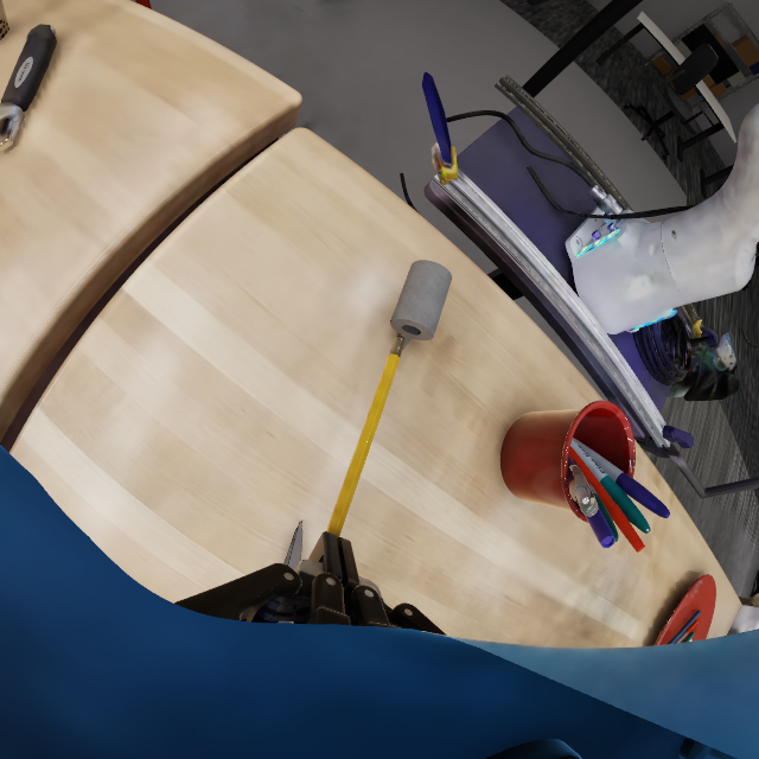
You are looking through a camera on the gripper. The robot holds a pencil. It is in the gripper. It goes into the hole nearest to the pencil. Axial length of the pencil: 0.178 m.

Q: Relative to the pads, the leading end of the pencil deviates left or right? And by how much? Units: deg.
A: 1° left
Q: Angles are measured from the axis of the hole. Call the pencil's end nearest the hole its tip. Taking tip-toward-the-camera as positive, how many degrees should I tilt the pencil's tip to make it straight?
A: 13 degrees
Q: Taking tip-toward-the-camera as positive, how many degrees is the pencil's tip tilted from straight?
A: -13 degrees
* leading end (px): [400, 337]
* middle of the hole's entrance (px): [411, 330]
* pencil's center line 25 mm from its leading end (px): [389, 370]
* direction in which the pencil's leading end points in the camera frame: [0.30, -0.85, 0.44]
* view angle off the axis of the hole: 68°
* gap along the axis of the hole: 7 mm
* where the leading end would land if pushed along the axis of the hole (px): [404, 328]
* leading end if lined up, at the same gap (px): [408, 339]
